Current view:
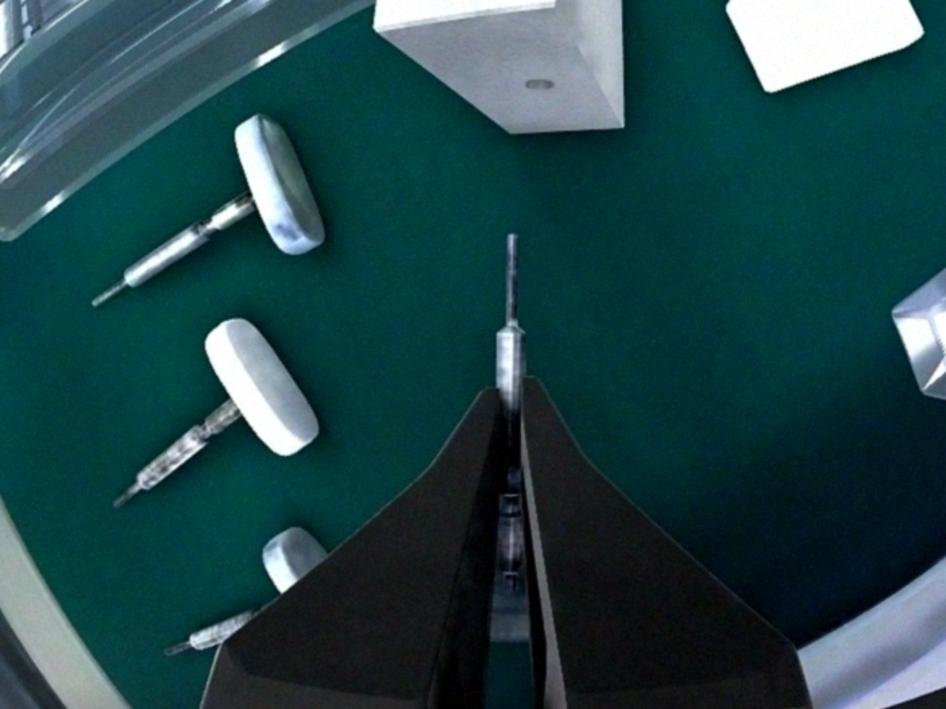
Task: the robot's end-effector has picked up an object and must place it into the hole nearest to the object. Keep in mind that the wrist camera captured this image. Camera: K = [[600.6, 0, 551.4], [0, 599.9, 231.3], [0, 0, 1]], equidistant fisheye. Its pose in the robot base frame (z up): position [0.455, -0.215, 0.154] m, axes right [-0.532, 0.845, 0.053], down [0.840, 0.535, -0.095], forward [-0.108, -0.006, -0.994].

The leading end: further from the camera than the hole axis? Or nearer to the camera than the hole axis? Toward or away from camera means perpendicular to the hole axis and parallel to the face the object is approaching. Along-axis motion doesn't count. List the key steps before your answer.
Leading end at [513, 233], hole at [539, 84]
Gap along the axis ≈ 29.7 mm
Pushed straight in, it lands at [516, 87]
Its miss has a component of 3.2 px further from the camera
Scale that way ≈ 1.64 px/mm
Offset = 3.2 / 1.64 = 2.0 mm
So: further
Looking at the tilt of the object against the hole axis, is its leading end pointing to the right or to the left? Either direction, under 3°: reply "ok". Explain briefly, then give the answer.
Leading end at [513, 233]
50 mm back along its center line: [510, 487]
If it were straight, that would be at [510, 485]
The difference has a component of 0.3 px to the right
At about 5.08 px/mm, that's 0.3 / 5.08 = 0.1 mm
Its tail end leans asin(0.1 / 50) = 0° that way
So: ok
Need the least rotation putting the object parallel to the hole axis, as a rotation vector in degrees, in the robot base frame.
[-1, 1, 0]
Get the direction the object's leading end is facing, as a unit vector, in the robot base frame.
[-0.85, -0.52, -0.02]
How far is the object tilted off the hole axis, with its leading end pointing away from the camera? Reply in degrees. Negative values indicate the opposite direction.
1
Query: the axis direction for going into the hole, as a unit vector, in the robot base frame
[-0.85, -0.52, 0.00]
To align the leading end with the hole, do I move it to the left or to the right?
right
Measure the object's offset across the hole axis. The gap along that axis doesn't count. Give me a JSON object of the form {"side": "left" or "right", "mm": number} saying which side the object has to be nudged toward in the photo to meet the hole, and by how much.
{"side": "right", "mm": 4.5}
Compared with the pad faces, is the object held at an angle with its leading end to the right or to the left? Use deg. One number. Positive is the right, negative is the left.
0
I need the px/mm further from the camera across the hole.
1.7
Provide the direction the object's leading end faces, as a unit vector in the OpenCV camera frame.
[0.01, -0.99, 0.12]
